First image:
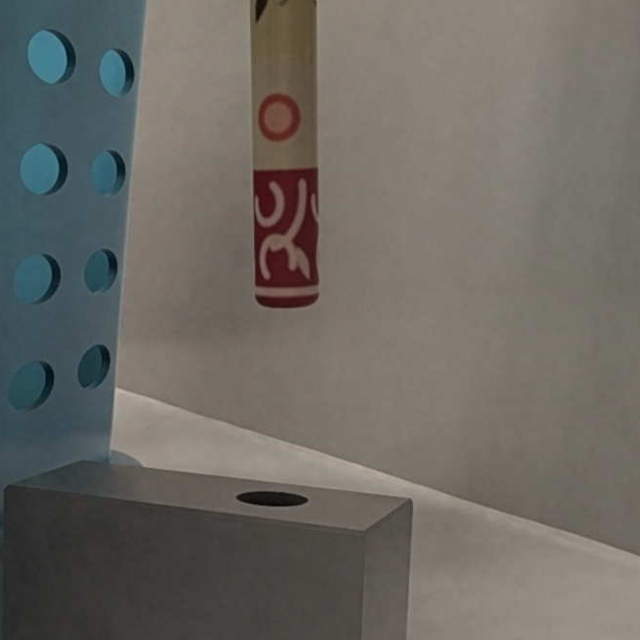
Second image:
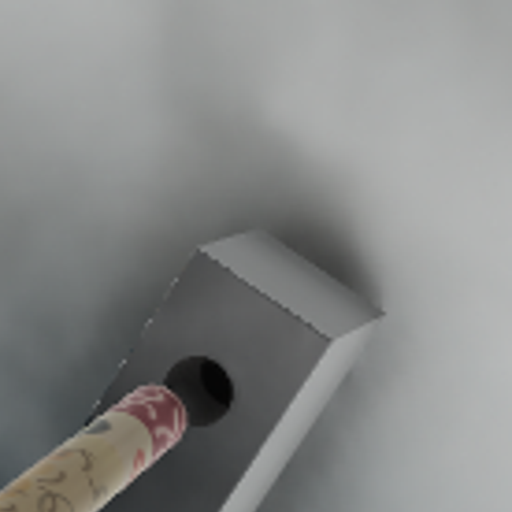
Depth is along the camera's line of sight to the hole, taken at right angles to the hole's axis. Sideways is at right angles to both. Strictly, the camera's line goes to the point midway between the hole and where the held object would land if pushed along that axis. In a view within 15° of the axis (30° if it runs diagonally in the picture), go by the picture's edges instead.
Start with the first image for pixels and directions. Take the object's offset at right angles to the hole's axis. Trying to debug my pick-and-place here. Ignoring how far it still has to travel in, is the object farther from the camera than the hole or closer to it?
Closer
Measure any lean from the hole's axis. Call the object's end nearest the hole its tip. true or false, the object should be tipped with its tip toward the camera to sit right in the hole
true
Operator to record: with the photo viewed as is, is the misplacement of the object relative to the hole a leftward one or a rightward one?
Rightward
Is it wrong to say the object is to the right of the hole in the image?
No
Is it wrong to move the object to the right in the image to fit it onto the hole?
Yes
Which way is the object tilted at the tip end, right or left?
Right
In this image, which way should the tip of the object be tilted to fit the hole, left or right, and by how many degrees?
Left, 3 degrees
